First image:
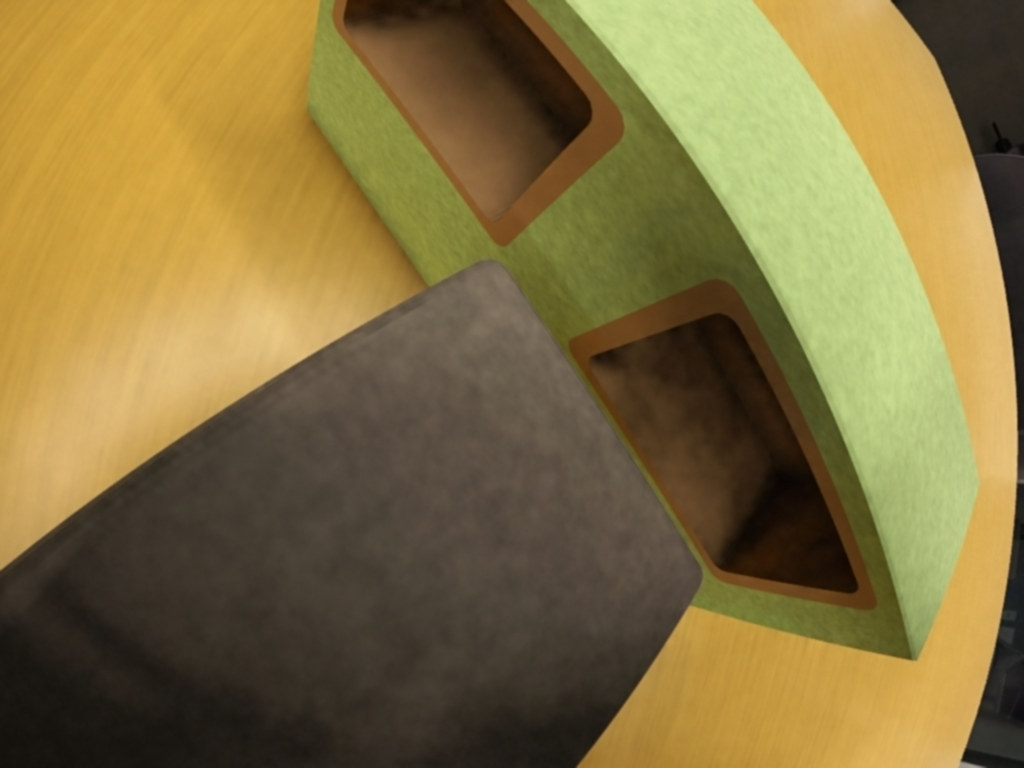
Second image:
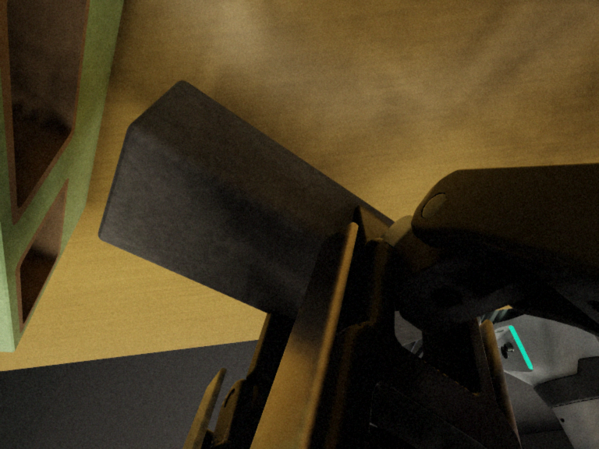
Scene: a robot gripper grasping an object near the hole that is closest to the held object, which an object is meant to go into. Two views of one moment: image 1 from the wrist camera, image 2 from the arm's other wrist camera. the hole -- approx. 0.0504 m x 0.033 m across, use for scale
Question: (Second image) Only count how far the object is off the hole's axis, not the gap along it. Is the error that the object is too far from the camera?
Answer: Yes

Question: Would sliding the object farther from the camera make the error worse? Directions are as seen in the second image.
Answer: Yes

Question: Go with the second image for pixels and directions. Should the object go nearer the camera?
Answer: Yes

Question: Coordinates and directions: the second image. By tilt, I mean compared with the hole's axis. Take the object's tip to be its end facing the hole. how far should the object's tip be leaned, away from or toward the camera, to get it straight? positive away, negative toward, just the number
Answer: -9°

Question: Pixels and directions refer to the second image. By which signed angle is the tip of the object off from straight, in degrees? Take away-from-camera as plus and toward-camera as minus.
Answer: +9°

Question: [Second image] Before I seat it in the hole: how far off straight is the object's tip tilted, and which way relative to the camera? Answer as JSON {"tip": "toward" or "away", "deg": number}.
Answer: {"tip": "away", "deg": 9}

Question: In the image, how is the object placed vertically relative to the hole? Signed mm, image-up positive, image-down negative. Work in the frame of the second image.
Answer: -9.5 mm

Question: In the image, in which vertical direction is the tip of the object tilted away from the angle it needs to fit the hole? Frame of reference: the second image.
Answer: Up

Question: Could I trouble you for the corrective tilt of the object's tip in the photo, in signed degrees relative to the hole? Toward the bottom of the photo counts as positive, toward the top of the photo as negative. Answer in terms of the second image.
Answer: +9°

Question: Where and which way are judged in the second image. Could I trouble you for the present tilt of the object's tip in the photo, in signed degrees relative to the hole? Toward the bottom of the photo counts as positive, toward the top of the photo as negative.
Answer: -9°
